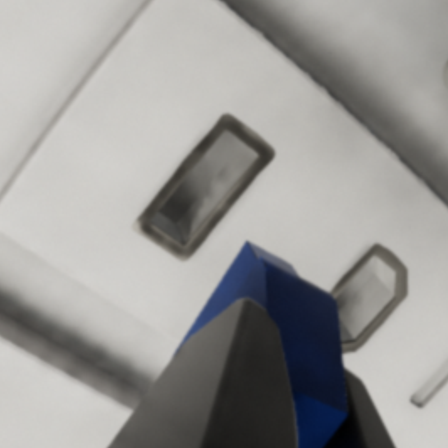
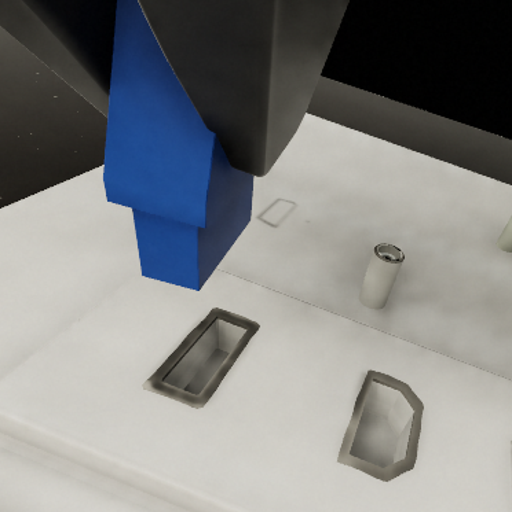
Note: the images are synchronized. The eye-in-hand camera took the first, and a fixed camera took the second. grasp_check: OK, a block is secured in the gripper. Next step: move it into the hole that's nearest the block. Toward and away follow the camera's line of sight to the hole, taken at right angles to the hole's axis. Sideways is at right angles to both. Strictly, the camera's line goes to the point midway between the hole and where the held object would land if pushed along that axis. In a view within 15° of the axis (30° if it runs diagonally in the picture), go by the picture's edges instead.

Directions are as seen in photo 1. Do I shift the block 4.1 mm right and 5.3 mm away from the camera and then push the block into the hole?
No. That move goes the wrong way. Roll the block 8° clockwise, as seen from its rear end. Shift the block 4.1 mm right and 5.3 mm toward the camera. Then push it straight in.
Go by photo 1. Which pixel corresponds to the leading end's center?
[229, 312]
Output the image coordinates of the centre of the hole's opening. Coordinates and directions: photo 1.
[204, 189]
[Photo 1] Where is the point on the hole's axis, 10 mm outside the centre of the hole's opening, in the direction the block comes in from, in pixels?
[215, 210]
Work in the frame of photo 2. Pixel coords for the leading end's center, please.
[203, 244]
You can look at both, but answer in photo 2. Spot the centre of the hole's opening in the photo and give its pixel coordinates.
[208, 352]
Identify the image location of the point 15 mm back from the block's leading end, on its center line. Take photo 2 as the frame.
[201, 128]
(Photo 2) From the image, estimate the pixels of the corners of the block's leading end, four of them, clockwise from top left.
[207, 207], [251, 220], [199, 291], [141, 275]
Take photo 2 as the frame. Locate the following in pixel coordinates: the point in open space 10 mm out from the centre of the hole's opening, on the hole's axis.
[208, 315]
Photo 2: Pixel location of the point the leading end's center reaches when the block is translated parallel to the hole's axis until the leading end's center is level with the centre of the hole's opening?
[205, 379]
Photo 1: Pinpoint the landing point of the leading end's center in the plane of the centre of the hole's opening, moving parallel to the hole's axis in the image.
[194, 227]
